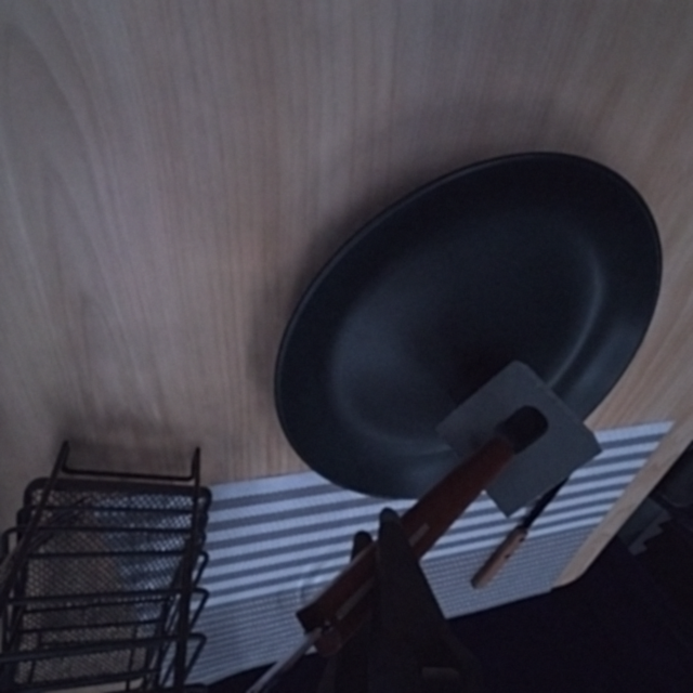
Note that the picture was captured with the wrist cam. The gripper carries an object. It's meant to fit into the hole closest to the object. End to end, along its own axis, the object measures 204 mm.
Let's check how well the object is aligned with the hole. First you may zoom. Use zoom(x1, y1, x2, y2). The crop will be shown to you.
zoom(380, 380, 590, 590)
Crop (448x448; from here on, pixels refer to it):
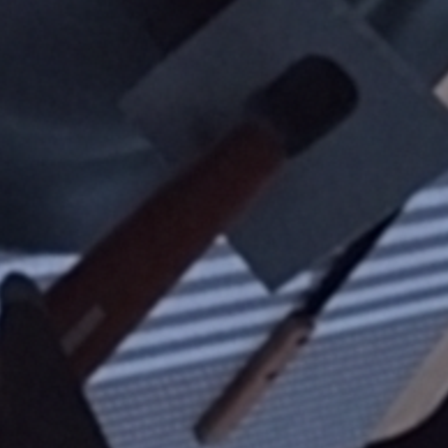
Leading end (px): (244, 155)
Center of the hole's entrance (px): (300, 103)
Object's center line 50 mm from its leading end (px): (104, 294)
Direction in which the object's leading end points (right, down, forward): [0.66, -0.21, 0.72]

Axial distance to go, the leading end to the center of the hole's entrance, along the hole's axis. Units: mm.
Can't tell exactly when looking along the axis: probably 0 to 16 mm. A side view would settle it.
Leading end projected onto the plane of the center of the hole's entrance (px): (247, 152)

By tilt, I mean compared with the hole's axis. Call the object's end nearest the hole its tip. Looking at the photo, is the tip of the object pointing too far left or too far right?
It's pointing too far right.

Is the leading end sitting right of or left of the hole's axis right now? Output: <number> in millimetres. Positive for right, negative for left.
-9.5

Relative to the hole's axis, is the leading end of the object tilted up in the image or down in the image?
Up

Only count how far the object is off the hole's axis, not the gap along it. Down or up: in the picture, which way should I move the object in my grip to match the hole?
up

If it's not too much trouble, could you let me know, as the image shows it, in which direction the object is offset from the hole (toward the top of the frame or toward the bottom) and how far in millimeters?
Toward the bottom of the frame, 9.7 mm
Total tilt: 22 degrees
